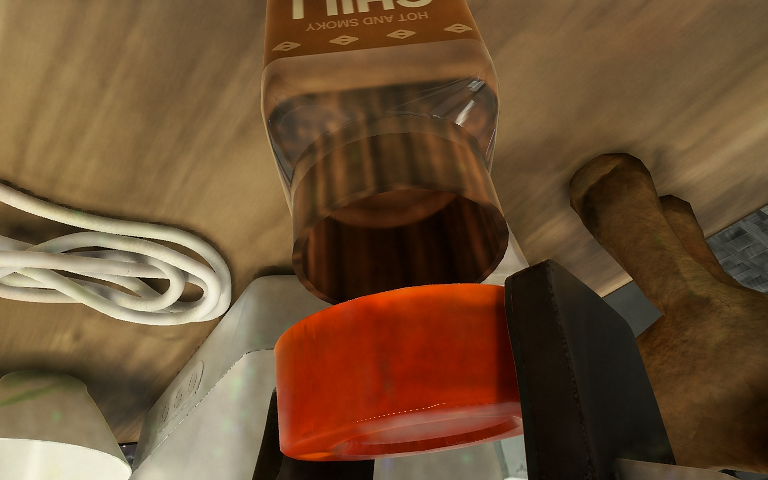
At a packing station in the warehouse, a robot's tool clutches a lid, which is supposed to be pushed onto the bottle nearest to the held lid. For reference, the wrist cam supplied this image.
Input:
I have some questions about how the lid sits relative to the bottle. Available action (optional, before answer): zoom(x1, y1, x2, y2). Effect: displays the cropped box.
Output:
zoom(210, 40, 650, 480)
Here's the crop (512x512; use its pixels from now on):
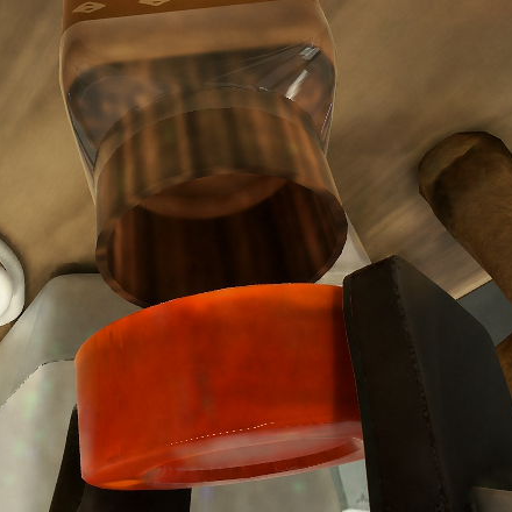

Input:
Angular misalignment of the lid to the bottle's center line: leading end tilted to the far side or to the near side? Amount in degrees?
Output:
Near side, 9 degrees

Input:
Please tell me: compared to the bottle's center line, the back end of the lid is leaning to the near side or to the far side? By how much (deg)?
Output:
Far side, 9 degrees

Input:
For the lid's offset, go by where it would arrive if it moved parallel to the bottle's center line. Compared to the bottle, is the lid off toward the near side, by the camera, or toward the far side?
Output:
Toward the far side, 5.1 mm.

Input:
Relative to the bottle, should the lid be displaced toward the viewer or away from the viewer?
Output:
Toward the viewer
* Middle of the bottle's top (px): (222, 253)
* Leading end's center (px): (235, 349)
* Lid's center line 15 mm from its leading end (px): (253, 461)
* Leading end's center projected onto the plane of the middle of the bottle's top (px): (223, 272)
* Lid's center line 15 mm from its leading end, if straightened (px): (252, 457)
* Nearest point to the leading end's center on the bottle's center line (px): (235, 332)
